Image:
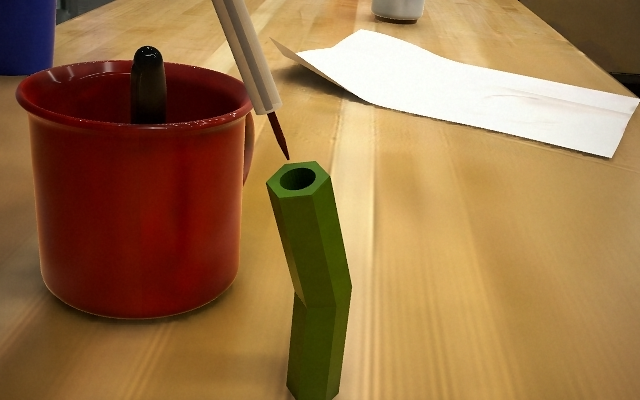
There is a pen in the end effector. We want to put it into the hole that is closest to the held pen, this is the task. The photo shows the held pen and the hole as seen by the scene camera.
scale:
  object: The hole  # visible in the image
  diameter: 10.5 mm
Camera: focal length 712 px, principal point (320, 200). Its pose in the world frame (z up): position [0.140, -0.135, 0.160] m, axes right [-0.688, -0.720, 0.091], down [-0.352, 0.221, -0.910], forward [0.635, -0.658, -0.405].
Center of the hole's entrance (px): (297, 178)
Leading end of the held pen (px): (288, 159)
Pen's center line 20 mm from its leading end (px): (264, 96)
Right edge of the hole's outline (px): (315, 174)
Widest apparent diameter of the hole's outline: 37 px
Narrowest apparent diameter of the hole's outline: 21 px
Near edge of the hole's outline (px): (300, 189)
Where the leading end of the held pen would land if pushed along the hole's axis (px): (290, 168)
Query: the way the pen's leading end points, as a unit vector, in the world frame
[-0.28, -0.30, -0.91]
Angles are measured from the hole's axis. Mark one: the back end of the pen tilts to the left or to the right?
left
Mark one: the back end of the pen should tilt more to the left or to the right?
right
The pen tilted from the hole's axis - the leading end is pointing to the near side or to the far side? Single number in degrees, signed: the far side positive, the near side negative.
-15
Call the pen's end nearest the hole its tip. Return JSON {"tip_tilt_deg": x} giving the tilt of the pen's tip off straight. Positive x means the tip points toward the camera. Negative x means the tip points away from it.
{"tip_tilt_deg": 15}
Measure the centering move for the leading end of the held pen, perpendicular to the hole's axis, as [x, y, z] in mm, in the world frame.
[-5.8, 2.3, -0.9]
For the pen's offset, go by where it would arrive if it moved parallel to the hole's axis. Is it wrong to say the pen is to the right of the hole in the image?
Yes
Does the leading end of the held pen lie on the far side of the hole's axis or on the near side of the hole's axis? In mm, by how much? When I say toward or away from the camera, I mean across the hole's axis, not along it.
6.1 mm to the far side
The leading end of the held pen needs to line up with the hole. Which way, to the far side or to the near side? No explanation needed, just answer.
Near side
